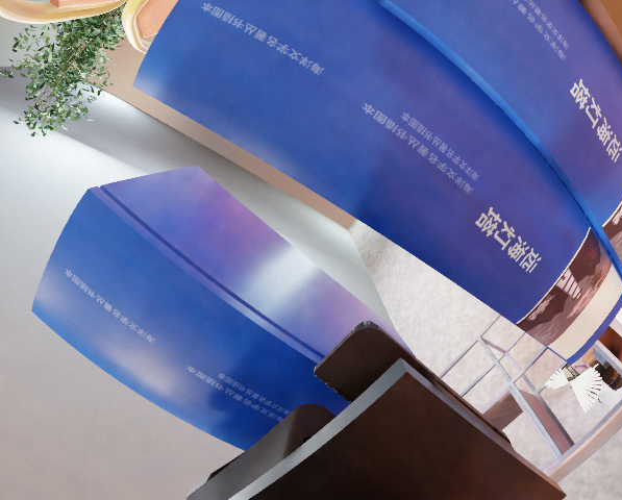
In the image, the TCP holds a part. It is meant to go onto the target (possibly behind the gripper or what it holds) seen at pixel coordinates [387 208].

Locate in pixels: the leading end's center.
(323, 299)
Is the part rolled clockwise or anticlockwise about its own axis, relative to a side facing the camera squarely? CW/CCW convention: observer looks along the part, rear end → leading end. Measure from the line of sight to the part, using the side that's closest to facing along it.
Clockwise
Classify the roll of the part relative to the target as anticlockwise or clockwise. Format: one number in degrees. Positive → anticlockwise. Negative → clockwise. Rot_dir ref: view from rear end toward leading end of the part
0.4
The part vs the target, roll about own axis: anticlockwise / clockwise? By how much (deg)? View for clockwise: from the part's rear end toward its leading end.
0.4° anticlockwise
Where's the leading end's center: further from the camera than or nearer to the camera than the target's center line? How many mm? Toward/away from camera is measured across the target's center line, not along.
Hard to tell from this view: somewhere between 26.0 mm nearer and 1.0 mm further. I'd look again from closer, or from another side.
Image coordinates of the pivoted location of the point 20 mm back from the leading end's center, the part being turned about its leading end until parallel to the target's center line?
(304, 324)
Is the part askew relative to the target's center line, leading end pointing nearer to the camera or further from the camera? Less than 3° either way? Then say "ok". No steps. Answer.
Further
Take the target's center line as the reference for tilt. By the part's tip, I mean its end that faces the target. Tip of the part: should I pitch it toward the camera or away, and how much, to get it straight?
Toward, 12.2°
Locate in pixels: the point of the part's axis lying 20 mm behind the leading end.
(300, 324)
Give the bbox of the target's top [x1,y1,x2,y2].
[129, 86, 571, 366]
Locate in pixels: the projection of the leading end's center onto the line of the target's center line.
(324, 293)
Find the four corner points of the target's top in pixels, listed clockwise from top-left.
(129, 86), (235, 100), (455, 247), (571, 366)
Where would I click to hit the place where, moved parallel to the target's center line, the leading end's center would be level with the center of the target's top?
(389, 211)
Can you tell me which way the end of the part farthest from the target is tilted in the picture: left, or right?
Left
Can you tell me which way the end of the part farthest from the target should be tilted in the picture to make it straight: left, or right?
Right
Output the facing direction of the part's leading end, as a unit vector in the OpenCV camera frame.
[0.67, -0.74, -0.08]
